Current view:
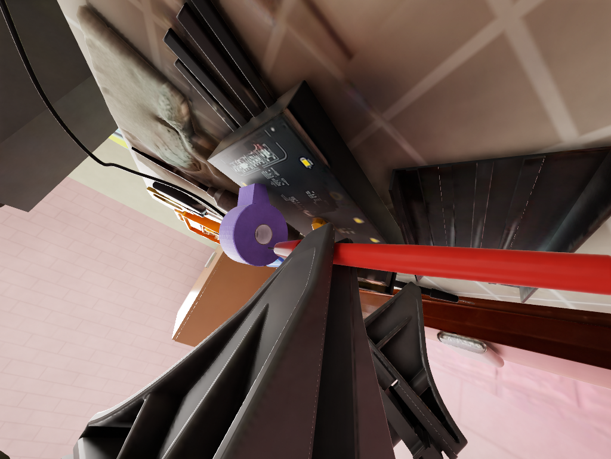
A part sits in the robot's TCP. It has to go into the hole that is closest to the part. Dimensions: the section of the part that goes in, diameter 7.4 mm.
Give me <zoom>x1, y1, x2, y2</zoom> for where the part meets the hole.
<zoom>230, 210, 330, 310</zoom>
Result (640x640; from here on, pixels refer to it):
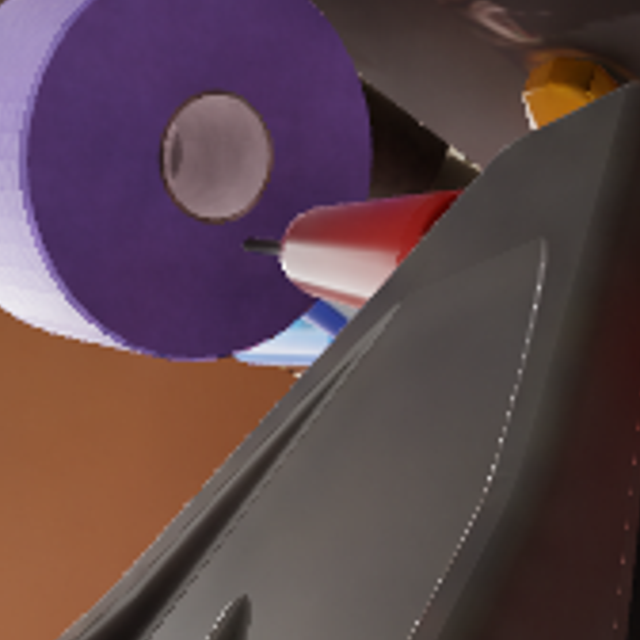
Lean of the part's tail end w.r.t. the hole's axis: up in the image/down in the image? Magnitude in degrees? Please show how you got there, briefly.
Leading end at [242, 245]
20 mm back along its center line: [356, 253]
If it were straight, that would be at [385, 261]
The difference has a component of 6.0 px up in the image
At about 12.55 px/mm, that's 6.0 / 12.55 = 0.5 mm
Its tail end leans asin(0.5 / 20) = 1° that way, so its leading end points down in the image
Final answer: 1 degree up
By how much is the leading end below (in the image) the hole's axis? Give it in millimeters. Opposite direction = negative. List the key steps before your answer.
Leading end at [242, 245], hole at [218, 156]
Gap along the axis ≈ 1.8 mm
Pushed straight in, it lands at [231, 243]
Its miss has a component of 85.9 px down in the image
Scale that way ≈ 10.88 px/mm
Offset = 85.9 / 10.88 = 7.9 mm
Final answer: 7.9
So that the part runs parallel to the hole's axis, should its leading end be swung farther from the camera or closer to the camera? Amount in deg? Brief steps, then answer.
If it were straight, the part would be seen about 35° from end-on
It's seen about 26° from end-on
Its tail end leans 35 - 26 = 9° closer to the camera, so its leading end points farther from the camera
Final answer: 9 degrees closer
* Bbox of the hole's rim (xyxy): [163, 94, 268, 218]
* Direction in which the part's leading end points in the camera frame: [-0.60, 0.04, 0.80]
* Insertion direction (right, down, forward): [-0.71, 0.00, 0.71]
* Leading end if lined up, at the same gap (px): [228, 157]
